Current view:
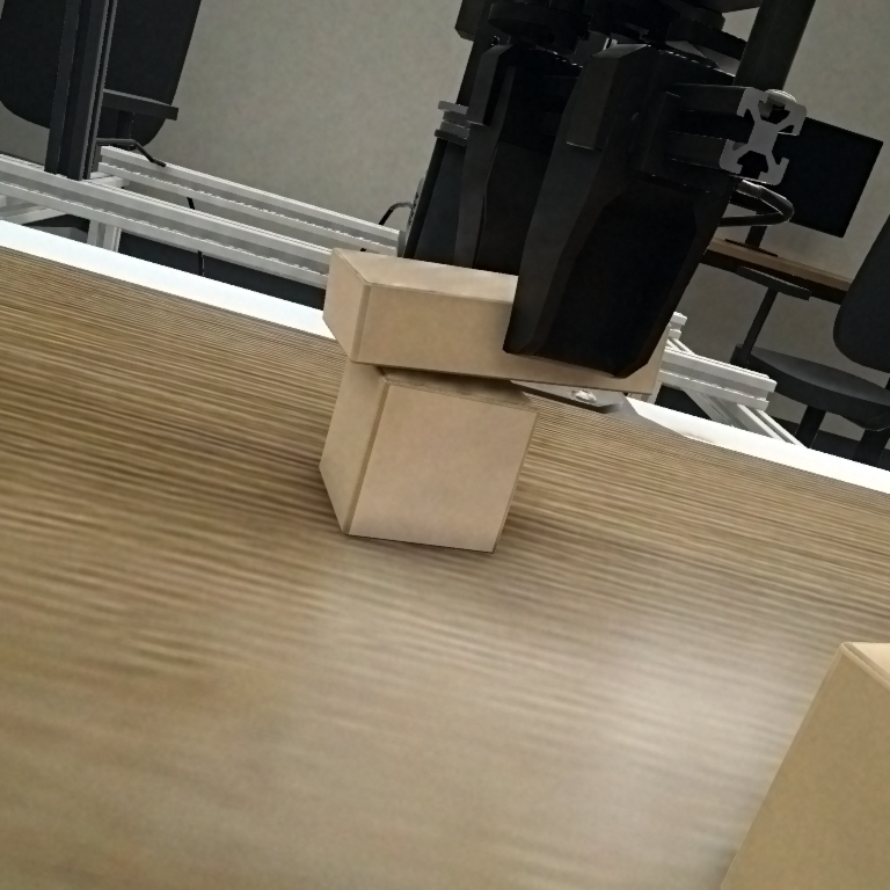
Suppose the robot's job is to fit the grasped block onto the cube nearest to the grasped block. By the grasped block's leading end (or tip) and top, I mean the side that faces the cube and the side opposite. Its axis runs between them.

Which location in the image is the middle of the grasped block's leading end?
[487, 357]
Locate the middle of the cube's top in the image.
[444, 369]
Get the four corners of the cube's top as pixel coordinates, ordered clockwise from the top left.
[351, 330], [492, 360], [545, 410], [384, 379]
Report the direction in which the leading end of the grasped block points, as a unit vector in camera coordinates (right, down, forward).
[-0.20, 0.92, 0.34]
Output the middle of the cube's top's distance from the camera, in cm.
16.8 cm
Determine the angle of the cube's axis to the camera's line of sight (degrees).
76°
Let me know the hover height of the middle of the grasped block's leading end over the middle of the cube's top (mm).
3.2 mm
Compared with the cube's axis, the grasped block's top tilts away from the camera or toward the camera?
toward
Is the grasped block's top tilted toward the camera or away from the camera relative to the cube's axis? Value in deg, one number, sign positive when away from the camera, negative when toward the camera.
-2
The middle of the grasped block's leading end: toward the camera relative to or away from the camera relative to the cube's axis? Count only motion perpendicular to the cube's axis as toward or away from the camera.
away
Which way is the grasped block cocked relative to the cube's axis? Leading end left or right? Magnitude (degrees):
right, 5°
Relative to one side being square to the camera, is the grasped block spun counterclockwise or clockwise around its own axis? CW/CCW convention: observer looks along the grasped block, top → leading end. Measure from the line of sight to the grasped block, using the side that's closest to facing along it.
counterclockwise
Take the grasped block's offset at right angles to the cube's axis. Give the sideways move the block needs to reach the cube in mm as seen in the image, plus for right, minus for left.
-7.3 mm
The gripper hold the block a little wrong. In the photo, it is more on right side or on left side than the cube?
Right side
